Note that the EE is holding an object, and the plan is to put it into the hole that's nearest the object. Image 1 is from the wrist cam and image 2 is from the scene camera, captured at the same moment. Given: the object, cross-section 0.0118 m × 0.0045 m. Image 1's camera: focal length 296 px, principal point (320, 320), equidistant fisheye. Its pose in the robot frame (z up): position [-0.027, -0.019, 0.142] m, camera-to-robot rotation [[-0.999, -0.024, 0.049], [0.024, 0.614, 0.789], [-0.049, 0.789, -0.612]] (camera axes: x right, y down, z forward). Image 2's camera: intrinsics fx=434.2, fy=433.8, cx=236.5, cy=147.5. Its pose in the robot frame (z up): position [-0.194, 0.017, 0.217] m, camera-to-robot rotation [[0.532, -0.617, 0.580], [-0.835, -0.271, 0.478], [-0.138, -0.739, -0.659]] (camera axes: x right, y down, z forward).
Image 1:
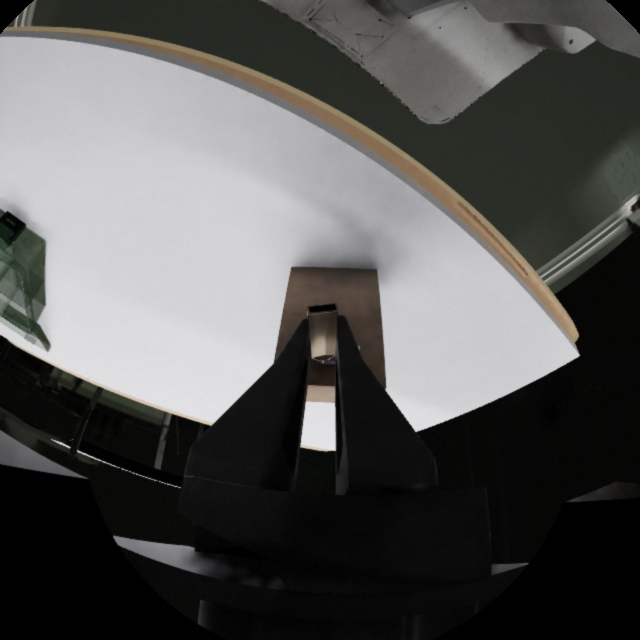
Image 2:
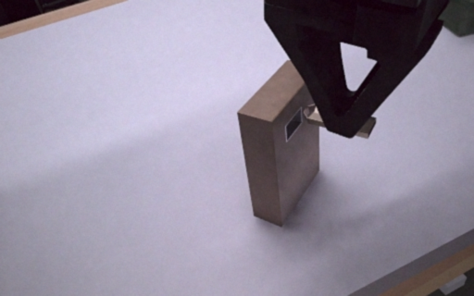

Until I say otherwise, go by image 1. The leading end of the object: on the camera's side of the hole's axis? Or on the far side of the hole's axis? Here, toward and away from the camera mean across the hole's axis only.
Camera's side
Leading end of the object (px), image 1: (323, 357)
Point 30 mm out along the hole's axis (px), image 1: (342, 317)
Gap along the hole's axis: 3.0 mm
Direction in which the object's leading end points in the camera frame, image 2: [-0.83, -0.27, 0.49]
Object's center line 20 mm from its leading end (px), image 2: (339, 120)

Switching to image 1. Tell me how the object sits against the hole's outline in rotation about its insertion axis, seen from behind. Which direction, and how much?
Counterclockwise, 11 degrees

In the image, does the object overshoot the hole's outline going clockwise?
No.

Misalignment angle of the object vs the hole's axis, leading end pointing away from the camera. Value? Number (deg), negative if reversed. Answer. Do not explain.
1
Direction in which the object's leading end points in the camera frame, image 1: [0.02, 0.60, 0.80]
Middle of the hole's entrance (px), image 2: (294, 124)

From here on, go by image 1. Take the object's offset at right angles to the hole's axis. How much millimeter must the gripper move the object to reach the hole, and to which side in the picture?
8.4 mm to the right

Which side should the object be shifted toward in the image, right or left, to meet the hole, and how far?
Right, 8.4 mm
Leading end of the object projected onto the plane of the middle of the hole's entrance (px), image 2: (300, 110)
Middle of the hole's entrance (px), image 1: (340, 354)
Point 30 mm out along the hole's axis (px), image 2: (346, 138)
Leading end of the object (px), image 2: (305, 111)
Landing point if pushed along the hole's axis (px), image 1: (323, 360)

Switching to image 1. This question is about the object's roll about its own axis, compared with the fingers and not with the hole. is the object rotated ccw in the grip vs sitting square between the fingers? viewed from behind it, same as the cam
yes

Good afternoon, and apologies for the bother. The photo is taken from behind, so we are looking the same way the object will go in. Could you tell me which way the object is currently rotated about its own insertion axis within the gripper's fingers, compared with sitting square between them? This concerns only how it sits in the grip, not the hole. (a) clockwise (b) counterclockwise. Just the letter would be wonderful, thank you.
b

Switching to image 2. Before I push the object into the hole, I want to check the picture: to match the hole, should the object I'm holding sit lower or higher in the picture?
lower
